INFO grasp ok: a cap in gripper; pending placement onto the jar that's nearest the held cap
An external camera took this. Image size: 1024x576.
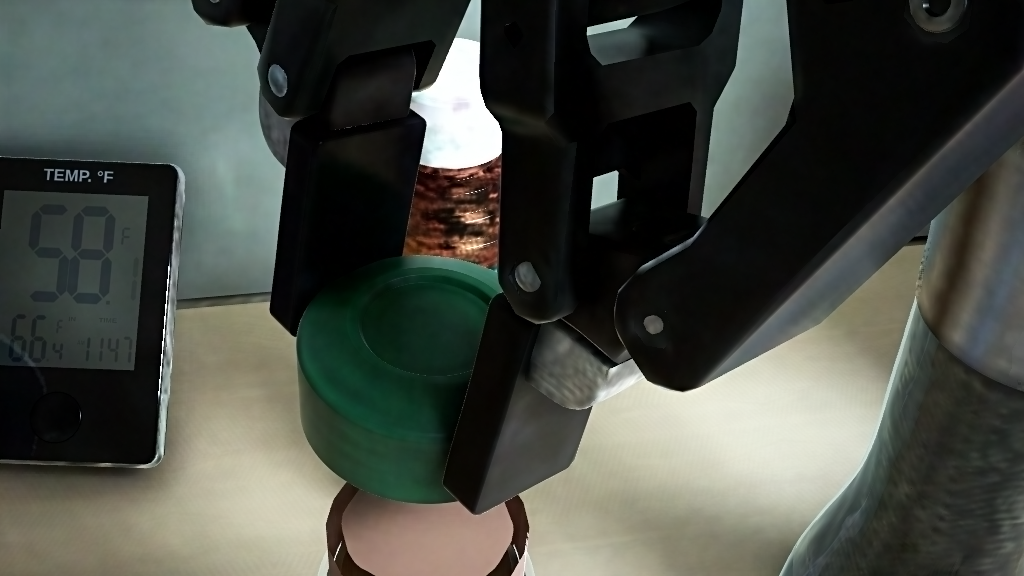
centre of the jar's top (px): (427, 521)
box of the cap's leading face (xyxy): [299, 324, 544, 505]
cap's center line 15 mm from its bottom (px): (430, 342)
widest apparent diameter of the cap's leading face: 245 px
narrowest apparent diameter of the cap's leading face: 179 px
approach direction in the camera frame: [-0.06, 0.75, 0.66]
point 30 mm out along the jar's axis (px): (429, 405)
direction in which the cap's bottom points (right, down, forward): [-0.12, 0.75, 0.65]
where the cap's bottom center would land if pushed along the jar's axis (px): (422, 499)
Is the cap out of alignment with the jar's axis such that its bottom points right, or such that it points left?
left
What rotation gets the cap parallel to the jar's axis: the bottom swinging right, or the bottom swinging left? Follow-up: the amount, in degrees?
right, 4°
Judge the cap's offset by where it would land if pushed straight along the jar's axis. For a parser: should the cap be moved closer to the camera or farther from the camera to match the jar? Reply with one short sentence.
It should be moved closer to the camera.
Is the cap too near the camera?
No
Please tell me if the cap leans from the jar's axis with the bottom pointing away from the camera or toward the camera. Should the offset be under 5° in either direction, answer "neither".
neither
